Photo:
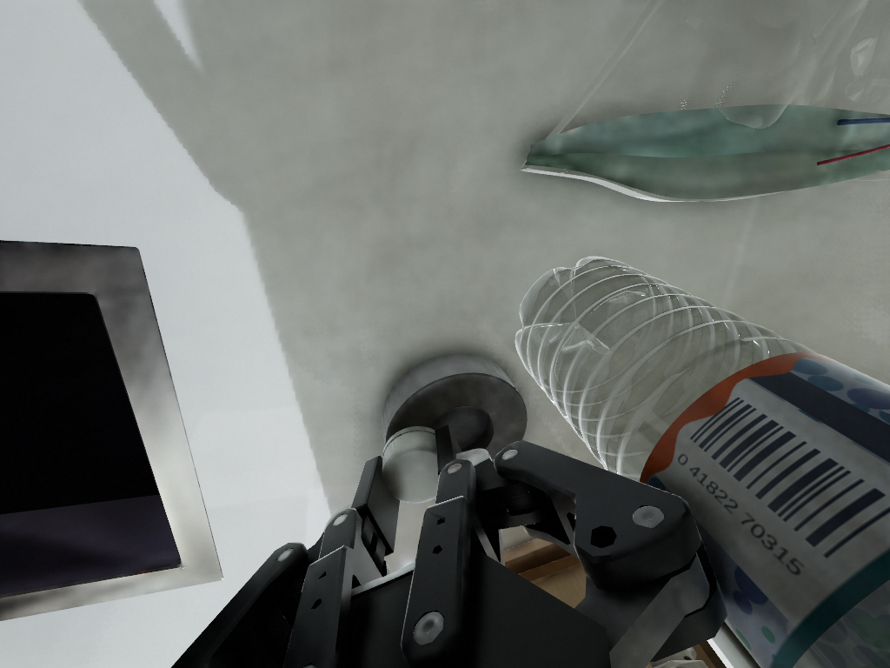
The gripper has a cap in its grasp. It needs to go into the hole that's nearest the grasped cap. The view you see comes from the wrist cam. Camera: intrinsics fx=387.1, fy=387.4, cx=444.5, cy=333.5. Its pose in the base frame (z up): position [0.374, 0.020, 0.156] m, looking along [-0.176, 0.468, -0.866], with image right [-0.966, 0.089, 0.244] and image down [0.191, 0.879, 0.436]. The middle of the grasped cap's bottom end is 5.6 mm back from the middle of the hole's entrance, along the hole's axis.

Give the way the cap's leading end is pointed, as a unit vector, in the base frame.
[-0.13, 0.13, -0.98]
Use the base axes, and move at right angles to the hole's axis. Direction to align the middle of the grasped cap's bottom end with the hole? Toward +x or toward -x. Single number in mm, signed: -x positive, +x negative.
21.9
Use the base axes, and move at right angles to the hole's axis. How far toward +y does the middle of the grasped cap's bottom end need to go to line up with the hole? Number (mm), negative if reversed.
0.8
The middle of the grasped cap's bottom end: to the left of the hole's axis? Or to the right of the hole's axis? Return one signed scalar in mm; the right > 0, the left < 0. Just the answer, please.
-21.5
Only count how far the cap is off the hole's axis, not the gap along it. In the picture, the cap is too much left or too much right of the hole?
Too much left
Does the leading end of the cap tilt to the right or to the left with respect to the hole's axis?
Right
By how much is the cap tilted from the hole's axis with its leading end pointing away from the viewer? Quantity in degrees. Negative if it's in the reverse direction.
9
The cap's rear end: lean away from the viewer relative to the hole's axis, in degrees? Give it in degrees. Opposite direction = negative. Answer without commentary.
-9
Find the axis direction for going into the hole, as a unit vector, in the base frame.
[0.00, 0.00, -1.00]
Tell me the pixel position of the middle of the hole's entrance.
x=459, y=436
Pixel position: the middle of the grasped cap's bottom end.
x=416, y=454
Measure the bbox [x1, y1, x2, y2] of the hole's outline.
[423, 406, 493, 464]
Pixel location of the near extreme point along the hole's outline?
x=451, y=408
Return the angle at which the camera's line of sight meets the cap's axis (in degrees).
37 degrees
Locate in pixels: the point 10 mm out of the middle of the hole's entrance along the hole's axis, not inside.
x=465, y=451
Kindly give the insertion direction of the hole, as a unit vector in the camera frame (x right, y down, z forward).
[-0.24, -0.44, 0.87]
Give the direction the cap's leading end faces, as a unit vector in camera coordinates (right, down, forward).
[-0.10, -0.34, 0.94]
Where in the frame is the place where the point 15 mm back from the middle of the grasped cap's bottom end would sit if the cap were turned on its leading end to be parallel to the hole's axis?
x=423, y=479
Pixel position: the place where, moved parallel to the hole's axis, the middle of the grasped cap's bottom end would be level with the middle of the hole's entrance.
x=414, y=446
